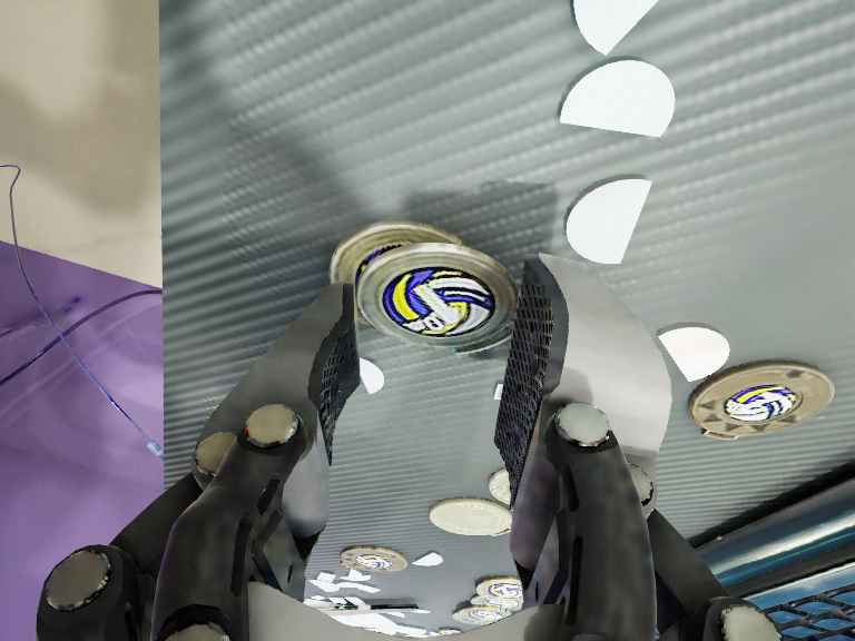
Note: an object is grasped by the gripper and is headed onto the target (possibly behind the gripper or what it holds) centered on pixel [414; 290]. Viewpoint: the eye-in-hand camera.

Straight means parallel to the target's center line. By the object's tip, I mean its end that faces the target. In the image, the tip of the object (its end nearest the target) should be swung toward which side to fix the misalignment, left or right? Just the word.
right

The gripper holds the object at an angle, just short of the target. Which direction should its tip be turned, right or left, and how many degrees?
Right, 1.8 degrees

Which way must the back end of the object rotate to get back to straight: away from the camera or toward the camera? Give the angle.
Toward the camera, 6.0°

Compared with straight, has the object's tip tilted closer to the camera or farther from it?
Closer to the camera.

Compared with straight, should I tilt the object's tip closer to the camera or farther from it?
Farther from the camera.

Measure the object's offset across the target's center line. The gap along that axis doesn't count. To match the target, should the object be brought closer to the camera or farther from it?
Farther

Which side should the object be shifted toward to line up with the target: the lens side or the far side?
the far side

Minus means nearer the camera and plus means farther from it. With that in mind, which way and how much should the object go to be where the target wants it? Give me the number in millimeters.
+1.1 mm

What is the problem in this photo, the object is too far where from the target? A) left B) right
B

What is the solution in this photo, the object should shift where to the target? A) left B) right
A

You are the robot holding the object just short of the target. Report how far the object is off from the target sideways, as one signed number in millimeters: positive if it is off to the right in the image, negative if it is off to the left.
+7.3 mm
